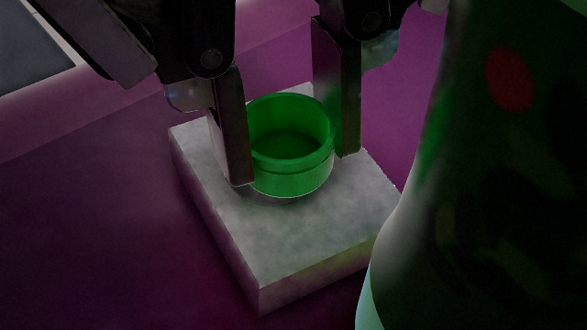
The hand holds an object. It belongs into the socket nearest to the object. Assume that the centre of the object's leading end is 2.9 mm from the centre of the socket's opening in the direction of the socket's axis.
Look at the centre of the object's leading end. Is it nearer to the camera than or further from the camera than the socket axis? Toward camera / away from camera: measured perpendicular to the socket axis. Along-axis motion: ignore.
nearer
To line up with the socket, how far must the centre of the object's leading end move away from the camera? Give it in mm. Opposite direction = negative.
+1
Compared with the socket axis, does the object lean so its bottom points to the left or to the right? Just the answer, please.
right
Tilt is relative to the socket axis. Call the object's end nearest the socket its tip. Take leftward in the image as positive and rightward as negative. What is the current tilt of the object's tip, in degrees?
-3°
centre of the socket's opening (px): x=271, y=166
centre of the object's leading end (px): x=285, y=164
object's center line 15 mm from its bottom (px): x=285, y=129
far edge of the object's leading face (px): x=287, y=131
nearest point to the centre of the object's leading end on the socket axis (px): x=271, y=160
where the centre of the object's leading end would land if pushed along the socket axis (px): x=285, y=170
